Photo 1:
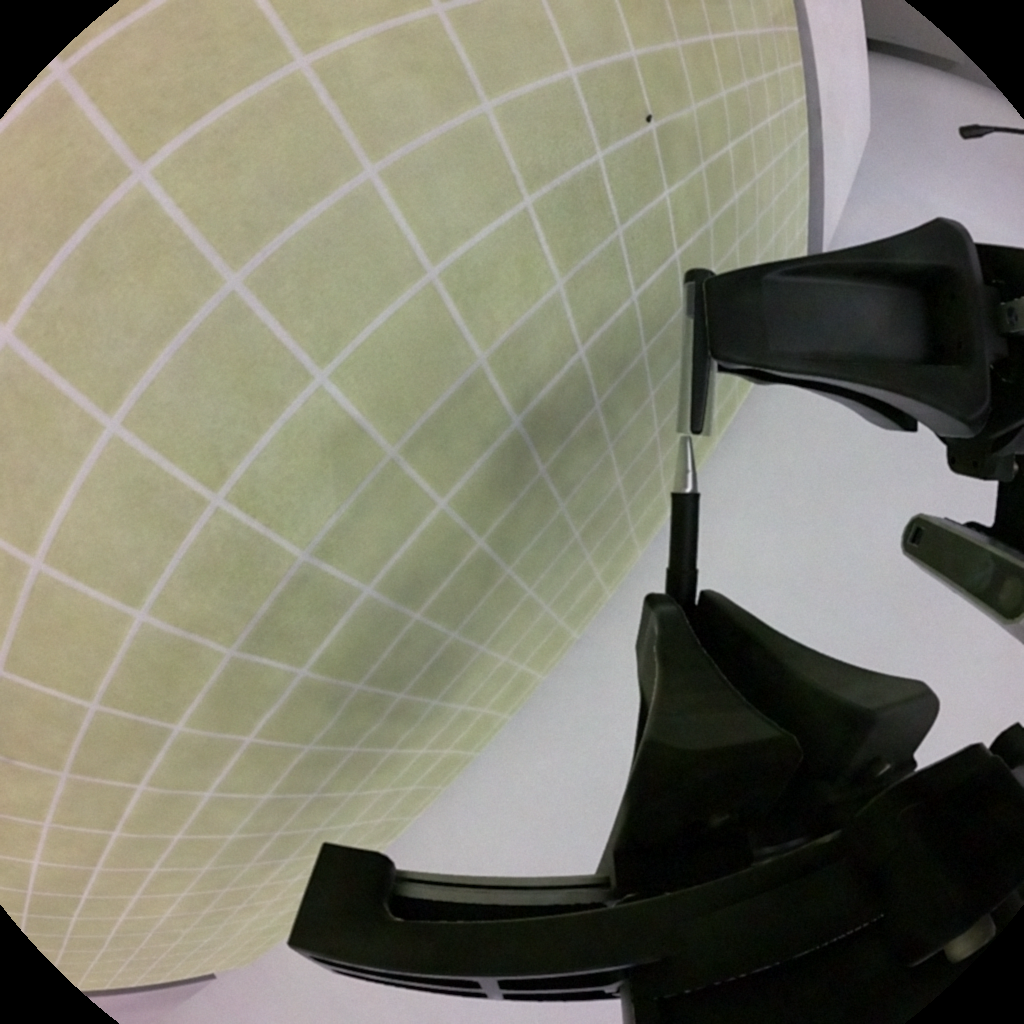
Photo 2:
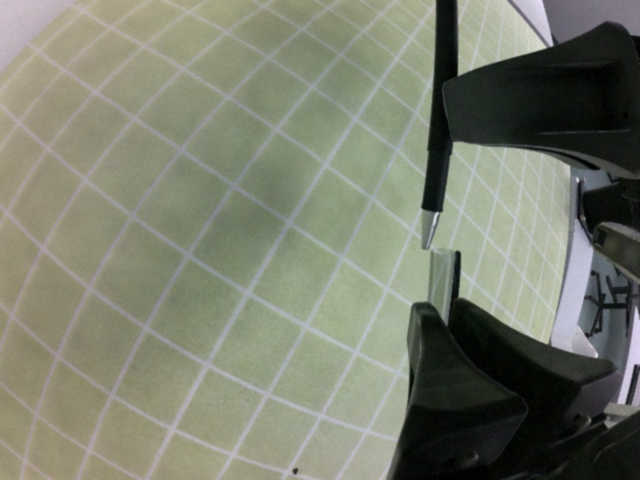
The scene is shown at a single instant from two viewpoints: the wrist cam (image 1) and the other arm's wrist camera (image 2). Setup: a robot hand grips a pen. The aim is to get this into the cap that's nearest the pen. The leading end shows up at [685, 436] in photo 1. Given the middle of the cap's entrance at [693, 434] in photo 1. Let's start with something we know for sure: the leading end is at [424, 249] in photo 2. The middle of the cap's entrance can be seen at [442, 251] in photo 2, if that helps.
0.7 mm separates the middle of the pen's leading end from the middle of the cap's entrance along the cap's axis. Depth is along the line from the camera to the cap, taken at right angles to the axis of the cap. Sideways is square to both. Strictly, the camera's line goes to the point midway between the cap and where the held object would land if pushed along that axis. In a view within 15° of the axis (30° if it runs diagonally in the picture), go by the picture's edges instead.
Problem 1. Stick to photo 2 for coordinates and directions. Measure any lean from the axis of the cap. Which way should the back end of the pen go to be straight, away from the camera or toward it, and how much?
Away from the camera, 3 degrees.
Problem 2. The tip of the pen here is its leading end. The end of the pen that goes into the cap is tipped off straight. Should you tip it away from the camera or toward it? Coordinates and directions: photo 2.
toward
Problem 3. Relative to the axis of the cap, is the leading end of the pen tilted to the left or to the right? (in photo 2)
Left
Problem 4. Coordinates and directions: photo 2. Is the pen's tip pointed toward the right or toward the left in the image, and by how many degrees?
Toward the left, 8°
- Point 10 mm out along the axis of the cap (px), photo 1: [689, 472]
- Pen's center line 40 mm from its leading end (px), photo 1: [681, 580]
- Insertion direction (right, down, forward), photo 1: [0.06, -0.97, -0.22]
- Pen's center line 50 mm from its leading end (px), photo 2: [443, 117]
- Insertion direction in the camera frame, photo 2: [0.03, 0.98, 0.20]
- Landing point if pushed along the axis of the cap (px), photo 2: [424, 250]
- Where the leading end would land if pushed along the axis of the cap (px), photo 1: [685, 433]
